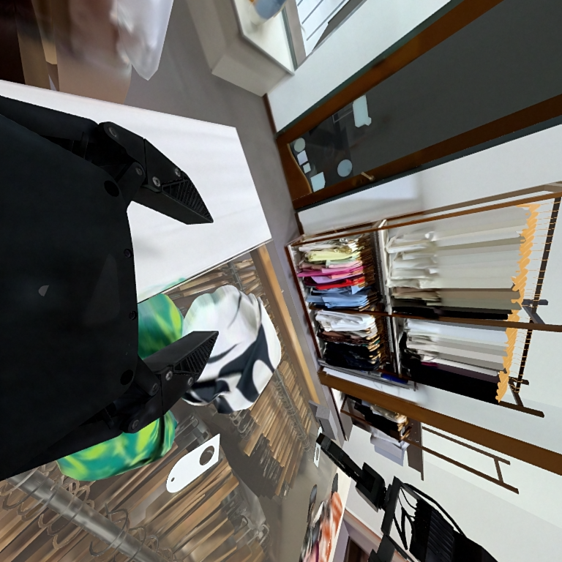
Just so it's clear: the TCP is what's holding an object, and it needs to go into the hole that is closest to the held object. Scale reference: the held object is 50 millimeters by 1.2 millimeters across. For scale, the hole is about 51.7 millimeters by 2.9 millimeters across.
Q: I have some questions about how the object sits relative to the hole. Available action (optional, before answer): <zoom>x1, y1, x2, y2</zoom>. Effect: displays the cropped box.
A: <zoom>280, 400, 380, 500</zoom>
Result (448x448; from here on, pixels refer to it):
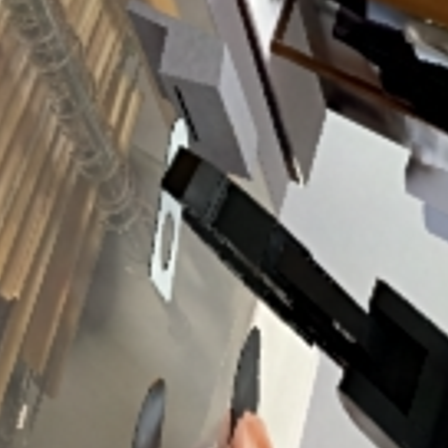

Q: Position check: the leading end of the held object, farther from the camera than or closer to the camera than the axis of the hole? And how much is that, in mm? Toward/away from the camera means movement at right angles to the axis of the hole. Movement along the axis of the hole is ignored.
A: Hard to tell from this view: somewhere between 12.0 mm closer and 8.0 mm farther. A closer look or another angle would help.
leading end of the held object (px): (183, 120)
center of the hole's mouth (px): (186, 114)
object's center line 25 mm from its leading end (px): (176, 164)
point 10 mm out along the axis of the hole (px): (184, 130)
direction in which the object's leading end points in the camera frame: [0.35, -0.56, 0.75]
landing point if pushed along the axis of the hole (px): (183, 117)
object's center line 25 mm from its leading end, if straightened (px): (175, 162)
